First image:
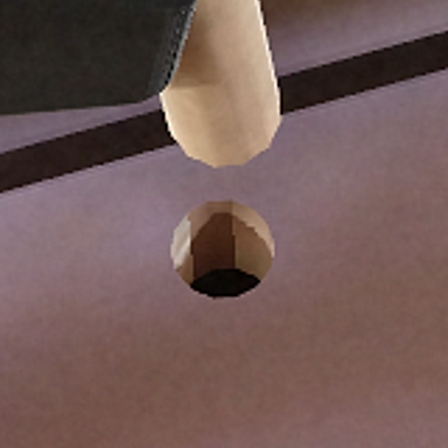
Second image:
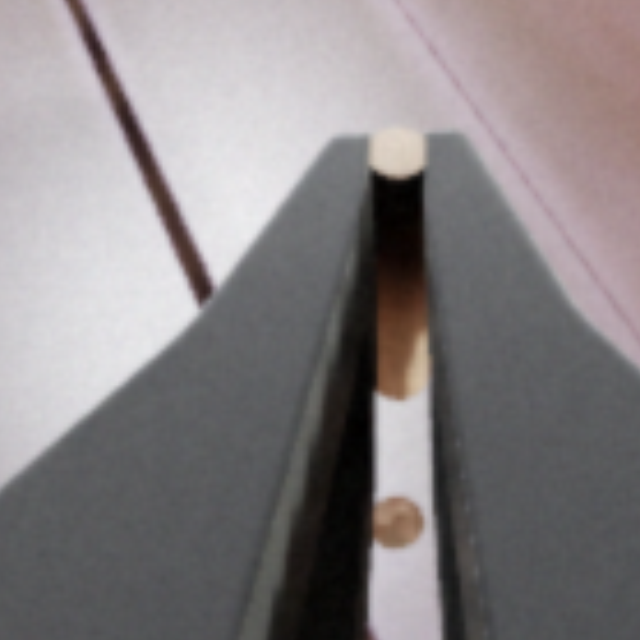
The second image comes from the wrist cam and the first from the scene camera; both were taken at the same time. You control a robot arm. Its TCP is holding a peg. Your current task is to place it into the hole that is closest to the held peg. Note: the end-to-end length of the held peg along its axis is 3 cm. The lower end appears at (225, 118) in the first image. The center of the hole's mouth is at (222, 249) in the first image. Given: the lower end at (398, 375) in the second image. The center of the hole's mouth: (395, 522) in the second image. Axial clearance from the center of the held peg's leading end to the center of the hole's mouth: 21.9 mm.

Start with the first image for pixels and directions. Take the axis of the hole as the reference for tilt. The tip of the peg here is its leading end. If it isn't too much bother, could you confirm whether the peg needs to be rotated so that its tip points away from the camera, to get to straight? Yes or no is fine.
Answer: Yes
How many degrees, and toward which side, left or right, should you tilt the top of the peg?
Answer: 4 degrees, right
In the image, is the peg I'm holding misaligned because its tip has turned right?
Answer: Yes
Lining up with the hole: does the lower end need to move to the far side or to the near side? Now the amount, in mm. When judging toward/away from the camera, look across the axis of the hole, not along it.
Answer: 0 mm
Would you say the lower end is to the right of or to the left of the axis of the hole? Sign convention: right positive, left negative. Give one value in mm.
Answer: 1
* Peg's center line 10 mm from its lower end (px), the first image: (208, 46)
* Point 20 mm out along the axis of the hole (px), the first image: (215, 131)
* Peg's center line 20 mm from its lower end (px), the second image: (398, 234)
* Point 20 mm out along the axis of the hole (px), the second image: (399, 394)
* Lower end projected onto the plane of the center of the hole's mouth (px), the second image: (394, 516)
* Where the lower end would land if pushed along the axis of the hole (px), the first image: (233, 248)
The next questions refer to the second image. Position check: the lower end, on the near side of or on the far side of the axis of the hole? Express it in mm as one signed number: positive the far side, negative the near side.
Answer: 1
